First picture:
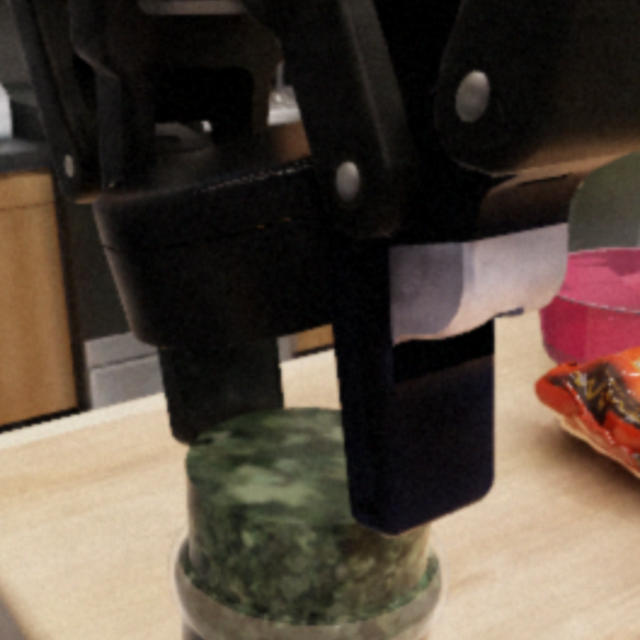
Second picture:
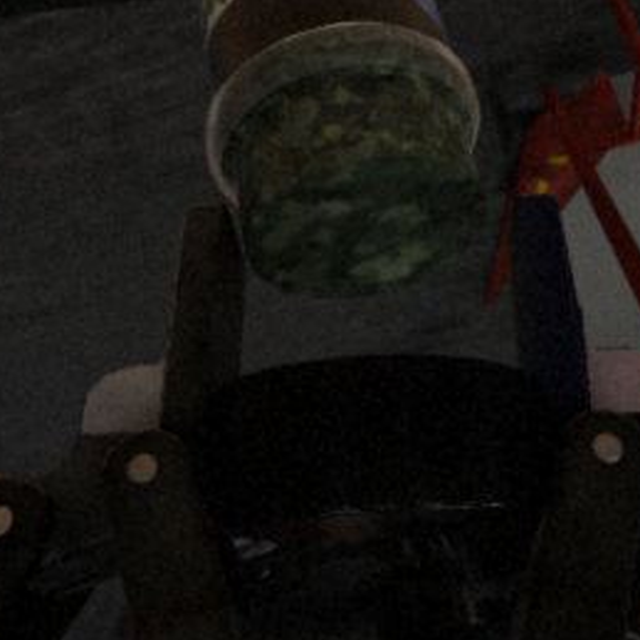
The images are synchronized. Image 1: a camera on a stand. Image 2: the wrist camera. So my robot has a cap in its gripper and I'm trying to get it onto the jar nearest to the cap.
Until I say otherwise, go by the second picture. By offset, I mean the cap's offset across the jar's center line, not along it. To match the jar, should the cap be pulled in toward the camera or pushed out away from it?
Pulled in
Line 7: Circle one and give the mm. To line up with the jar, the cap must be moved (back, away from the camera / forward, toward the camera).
Forward, toward the camera, 1 mm
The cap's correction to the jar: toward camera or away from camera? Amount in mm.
Toward camera, 1 mm.
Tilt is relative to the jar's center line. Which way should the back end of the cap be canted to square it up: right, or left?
It should be canted right.
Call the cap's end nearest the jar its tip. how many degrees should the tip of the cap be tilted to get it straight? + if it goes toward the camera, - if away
-10°
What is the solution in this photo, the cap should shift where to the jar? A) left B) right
B
